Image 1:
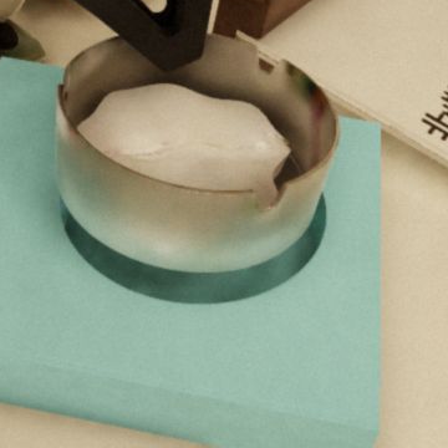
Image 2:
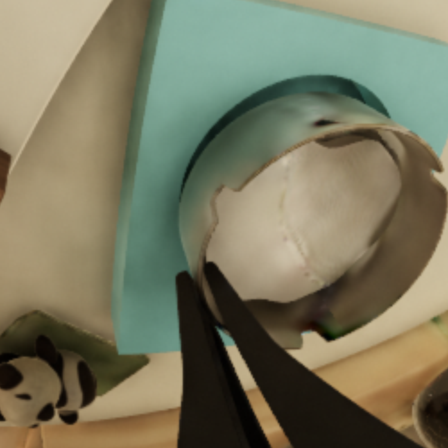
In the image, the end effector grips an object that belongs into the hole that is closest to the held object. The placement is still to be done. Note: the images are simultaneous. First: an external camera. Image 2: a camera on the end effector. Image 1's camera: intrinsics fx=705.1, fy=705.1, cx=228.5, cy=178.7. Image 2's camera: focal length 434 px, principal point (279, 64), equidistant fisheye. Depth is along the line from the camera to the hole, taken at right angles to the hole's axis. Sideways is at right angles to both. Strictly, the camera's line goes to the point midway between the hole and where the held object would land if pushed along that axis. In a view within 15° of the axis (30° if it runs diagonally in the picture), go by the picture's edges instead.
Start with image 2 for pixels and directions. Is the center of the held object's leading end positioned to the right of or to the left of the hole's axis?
Left
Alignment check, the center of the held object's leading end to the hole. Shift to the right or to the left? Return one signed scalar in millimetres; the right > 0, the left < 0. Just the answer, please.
3.8
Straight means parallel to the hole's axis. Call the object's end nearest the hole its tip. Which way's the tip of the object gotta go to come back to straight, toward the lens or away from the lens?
Toward
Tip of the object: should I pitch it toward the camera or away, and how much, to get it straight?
Toward, 5°
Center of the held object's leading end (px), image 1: (188, 178)
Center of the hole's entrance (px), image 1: (195, 196)
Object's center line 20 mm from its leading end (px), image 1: (197, 127)
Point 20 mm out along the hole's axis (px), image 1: (199, 148)
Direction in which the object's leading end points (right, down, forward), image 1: [-0.18, 0.76, 0.63]
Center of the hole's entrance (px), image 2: (298, 188)
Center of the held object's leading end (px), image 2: (297, 203)
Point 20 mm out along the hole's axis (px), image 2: (326, 221)
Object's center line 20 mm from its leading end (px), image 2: (323, 236)
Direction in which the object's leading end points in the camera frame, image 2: [-0.36, -0.23, 0.90]
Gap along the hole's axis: 5.0 mm
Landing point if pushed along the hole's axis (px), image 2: (291, 196)
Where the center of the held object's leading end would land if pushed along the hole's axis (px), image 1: (187, 190)
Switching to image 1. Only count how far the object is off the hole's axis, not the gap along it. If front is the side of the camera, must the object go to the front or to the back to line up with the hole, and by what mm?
To the front, 2.6 mm.
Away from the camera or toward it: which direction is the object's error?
Away from the camera.
